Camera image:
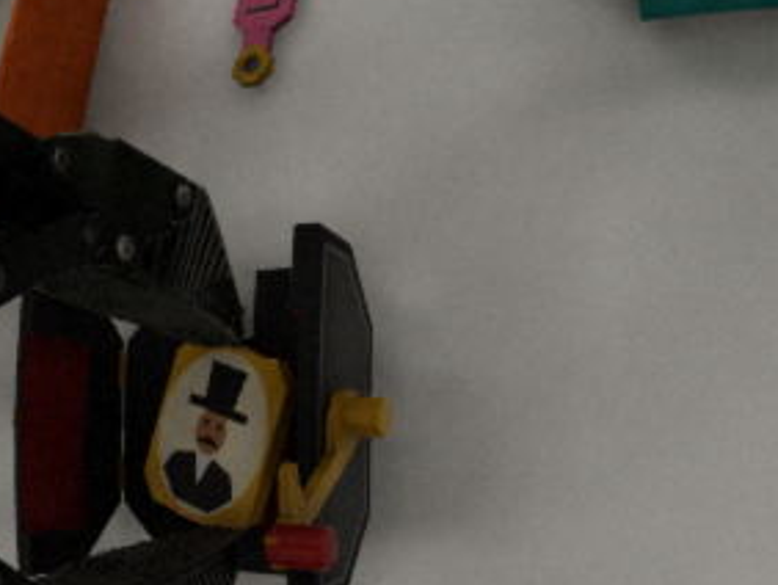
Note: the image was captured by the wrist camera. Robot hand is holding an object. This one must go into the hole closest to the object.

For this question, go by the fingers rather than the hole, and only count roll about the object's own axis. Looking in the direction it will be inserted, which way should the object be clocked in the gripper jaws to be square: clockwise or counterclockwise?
Counterclockwise
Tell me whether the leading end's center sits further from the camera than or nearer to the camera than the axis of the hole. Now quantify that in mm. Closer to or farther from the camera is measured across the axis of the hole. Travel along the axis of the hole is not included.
nearer, 2 mm
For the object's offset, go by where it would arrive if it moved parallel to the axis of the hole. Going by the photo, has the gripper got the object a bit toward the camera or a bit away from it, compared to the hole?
A bit toward the camera, 2 mm.
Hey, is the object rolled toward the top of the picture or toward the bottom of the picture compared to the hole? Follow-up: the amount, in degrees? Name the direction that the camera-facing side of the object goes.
down, 19°
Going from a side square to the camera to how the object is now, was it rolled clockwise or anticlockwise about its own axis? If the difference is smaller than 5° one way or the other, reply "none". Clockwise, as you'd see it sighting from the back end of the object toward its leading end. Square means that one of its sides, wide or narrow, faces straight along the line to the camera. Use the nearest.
clockwise
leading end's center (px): (224, 433)
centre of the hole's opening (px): (224, 435)
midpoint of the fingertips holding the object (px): (232, 436)
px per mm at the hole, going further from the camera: 3.0
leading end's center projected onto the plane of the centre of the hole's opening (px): (231, 434)
